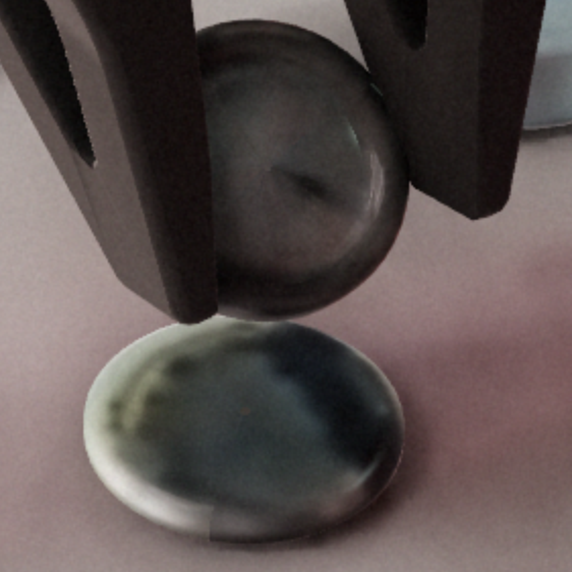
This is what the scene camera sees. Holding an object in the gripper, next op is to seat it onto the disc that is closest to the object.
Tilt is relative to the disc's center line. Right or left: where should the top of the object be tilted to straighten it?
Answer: left
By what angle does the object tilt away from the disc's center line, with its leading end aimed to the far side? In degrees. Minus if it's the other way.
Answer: 36
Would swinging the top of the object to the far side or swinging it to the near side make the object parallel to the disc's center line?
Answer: Far side
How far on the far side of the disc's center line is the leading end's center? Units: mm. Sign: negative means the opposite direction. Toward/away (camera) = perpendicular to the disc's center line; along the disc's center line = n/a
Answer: -0.4
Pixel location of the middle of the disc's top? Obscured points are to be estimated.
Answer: (244, 411)
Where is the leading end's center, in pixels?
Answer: (257, 173)
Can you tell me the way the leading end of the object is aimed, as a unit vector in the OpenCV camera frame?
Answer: [-0.27, 0.15, 0.95]
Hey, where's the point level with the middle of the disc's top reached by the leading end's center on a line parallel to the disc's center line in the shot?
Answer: (246, 414)
